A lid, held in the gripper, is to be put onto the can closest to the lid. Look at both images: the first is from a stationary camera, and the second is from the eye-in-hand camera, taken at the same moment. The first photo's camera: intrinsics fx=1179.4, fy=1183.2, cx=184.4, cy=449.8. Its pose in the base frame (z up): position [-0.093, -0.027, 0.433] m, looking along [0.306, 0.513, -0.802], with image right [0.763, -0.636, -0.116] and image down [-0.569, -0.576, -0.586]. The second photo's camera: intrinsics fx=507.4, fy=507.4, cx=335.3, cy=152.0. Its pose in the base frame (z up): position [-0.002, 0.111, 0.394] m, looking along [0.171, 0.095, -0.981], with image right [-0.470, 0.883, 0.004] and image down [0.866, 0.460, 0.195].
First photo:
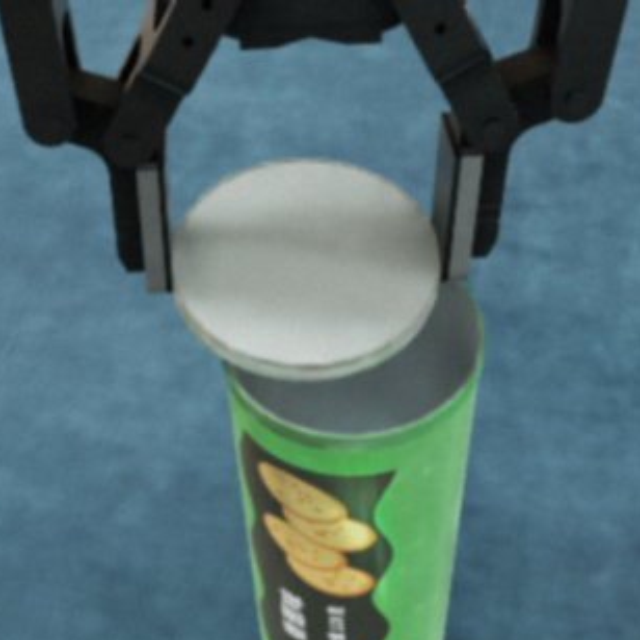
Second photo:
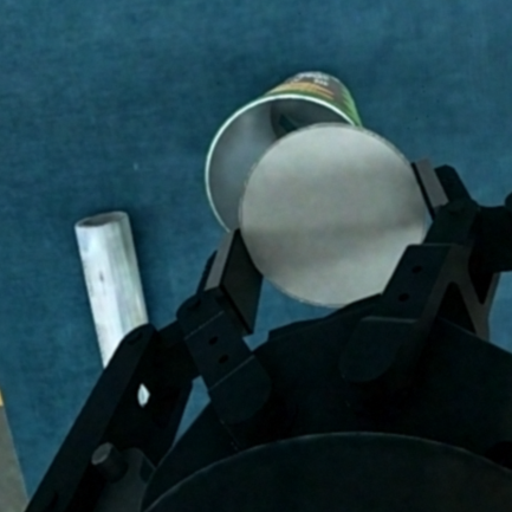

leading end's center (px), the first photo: [303, 272]
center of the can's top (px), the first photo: [350, 332]
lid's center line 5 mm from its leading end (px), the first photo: [304, 259]
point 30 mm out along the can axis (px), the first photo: [350, 248]
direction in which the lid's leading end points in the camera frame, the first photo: [0.06, 0.52, 0.85]
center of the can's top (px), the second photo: [290, 180]
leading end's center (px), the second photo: [333, 213]
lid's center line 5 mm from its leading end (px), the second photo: [331, 217]
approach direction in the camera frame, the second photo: [0.00, -0.20, 0.98]
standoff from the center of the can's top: 5.9 mm
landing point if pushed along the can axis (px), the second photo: [333, 208]
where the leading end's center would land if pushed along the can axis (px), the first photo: [304, 288]

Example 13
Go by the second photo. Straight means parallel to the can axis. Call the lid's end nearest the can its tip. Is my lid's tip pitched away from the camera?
Yes.

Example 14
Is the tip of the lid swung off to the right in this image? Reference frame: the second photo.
Yes.

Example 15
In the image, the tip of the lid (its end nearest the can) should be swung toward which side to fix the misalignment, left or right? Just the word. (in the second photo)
left

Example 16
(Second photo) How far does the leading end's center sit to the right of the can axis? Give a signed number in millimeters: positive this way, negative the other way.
17.9

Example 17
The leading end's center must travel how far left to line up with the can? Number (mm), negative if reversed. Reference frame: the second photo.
17.9

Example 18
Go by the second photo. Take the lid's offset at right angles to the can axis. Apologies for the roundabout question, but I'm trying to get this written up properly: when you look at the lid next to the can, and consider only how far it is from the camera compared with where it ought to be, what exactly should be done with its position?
Move it closer to the camera

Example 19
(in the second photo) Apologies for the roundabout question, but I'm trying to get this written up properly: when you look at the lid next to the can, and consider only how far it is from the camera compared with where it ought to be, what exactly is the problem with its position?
It's too far from the camera
